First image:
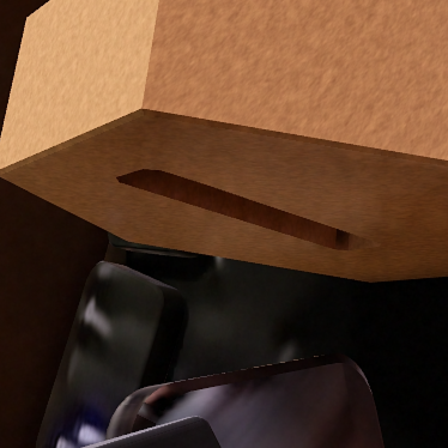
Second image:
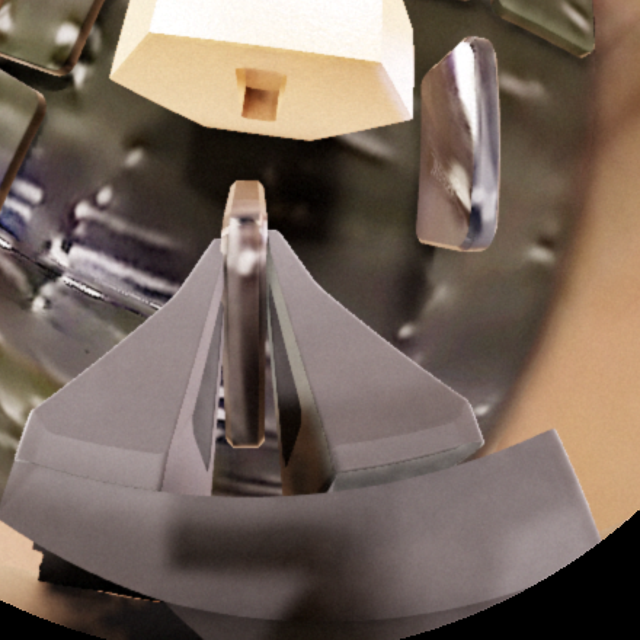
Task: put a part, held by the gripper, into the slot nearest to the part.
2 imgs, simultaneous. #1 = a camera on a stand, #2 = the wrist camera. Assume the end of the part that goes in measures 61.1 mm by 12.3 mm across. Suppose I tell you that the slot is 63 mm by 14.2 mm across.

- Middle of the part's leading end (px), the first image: [245, 368]
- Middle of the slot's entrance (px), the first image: [261, 215]
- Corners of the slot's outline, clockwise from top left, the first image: [109, 179], [151, 165], [387, 245], [340, 251]
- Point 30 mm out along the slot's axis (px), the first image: [245, 365]
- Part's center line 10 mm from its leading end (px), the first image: [254, 421]
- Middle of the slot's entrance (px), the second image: [259, 100]
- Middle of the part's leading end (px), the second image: [246, 193]
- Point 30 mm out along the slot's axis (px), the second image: [247, 191]
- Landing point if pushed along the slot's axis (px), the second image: [259, 101]
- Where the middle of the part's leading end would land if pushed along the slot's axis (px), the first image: [262, 216]

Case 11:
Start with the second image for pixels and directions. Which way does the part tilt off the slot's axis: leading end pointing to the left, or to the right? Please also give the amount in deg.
8° left

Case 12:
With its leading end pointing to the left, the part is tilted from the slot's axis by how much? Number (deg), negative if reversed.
8

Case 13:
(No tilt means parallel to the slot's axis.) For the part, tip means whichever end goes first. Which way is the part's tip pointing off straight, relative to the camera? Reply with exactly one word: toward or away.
toward

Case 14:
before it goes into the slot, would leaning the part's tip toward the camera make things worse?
yes
